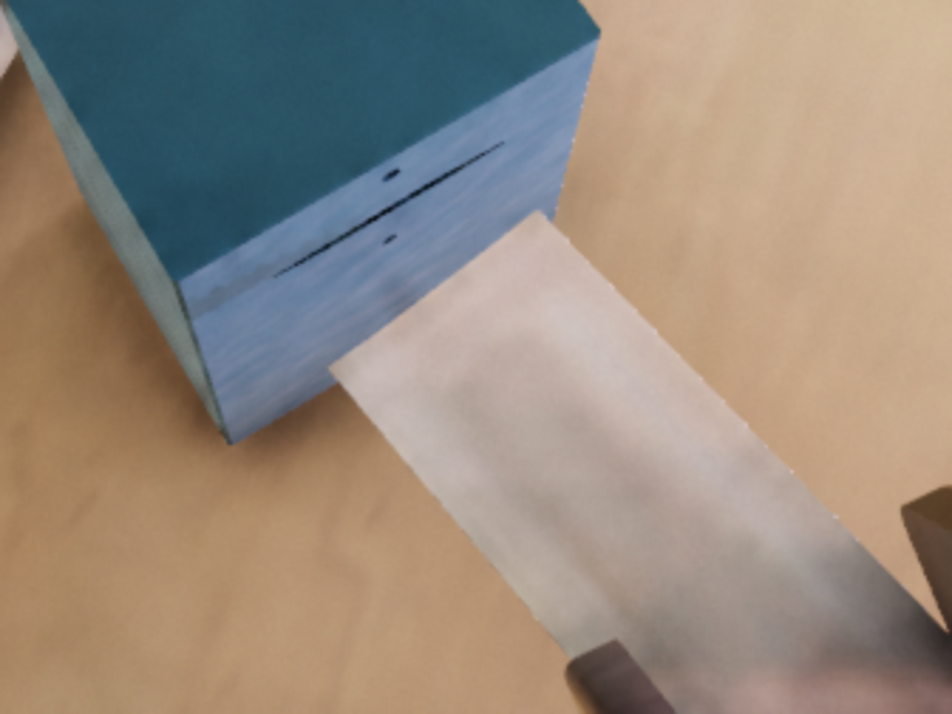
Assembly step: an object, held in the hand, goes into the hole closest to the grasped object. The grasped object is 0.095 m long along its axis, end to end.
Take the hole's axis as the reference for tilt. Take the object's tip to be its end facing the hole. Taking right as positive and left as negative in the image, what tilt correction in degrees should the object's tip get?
8°

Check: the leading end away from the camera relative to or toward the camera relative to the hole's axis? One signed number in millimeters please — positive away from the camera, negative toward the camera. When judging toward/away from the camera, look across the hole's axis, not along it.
-3.0

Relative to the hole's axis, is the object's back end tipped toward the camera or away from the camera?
toward

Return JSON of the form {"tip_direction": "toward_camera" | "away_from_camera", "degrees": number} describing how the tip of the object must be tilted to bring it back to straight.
{"tip_direction": "toward_camera", "degrees": 12}
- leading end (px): (434, 288)
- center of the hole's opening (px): (390, 208)
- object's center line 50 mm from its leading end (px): (690, 572)
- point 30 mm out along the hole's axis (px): (510, 394)
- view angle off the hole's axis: 75°
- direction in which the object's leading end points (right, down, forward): [-0.59, -0.62, 0.52]
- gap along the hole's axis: 13.3 mm
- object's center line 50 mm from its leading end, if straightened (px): (649, 621)
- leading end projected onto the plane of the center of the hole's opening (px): (381, 207)
